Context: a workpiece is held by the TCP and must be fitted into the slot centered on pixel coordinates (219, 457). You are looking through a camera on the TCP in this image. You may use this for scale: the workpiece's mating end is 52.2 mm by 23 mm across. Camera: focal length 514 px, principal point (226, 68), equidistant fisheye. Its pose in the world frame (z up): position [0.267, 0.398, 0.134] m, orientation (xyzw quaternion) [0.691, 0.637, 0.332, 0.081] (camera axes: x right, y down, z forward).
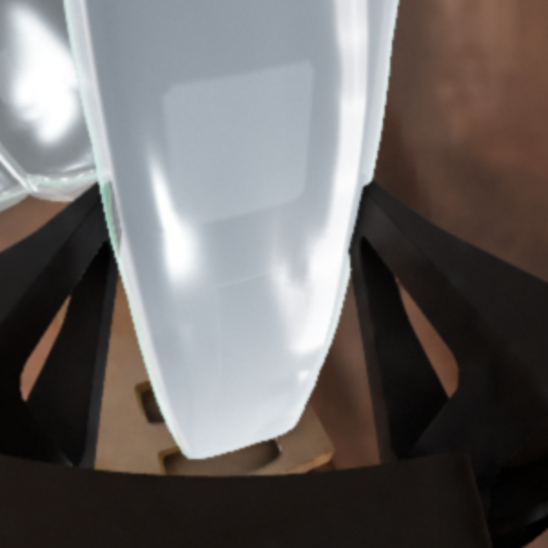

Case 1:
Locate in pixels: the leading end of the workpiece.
(236, 426)

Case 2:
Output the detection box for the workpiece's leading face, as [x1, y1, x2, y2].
[173, 389, 297, 459]

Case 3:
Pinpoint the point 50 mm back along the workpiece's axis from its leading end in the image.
(235, 377)

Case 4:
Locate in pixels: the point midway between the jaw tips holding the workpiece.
(233, 197)

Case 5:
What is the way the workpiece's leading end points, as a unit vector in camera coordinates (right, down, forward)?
[0.02, 0.87, 0.49]

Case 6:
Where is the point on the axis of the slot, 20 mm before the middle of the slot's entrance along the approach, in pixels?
(214, 449)

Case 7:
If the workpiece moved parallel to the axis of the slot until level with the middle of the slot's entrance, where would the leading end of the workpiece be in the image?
(238, 433)

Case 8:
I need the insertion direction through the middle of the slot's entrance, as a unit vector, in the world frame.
[0.99, 0.13, 0.00]

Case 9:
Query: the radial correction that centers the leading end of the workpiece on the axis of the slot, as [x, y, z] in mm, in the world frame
[1.6, -12.0, 7.8]

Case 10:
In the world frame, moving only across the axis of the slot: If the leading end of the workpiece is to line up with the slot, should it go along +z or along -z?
+z

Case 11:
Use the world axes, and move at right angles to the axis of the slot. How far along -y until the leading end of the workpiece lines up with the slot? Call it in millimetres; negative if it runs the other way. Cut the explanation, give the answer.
12.0

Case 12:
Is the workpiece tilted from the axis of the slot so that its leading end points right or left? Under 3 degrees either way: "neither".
left

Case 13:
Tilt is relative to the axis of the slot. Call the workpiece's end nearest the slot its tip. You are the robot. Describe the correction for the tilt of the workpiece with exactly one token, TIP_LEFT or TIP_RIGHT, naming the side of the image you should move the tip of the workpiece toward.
TIP_RIGHT

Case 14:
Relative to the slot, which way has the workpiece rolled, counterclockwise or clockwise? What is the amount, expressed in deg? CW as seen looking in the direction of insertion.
clockwise, 1 degree

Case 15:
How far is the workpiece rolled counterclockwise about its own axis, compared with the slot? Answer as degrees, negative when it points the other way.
-1

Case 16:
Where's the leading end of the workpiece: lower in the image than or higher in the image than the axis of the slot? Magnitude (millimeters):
higher, 11.6 mm

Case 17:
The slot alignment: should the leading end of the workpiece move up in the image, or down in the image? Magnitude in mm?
down, 11.6 mm

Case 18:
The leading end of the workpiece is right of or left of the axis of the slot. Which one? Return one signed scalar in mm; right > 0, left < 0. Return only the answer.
8.5

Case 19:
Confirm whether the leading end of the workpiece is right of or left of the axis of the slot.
right

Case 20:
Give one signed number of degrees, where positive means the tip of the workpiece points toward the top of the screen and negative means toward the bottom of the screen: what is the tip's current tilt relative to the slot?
-8

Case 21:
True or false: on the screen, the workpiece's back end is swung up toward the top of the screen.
True
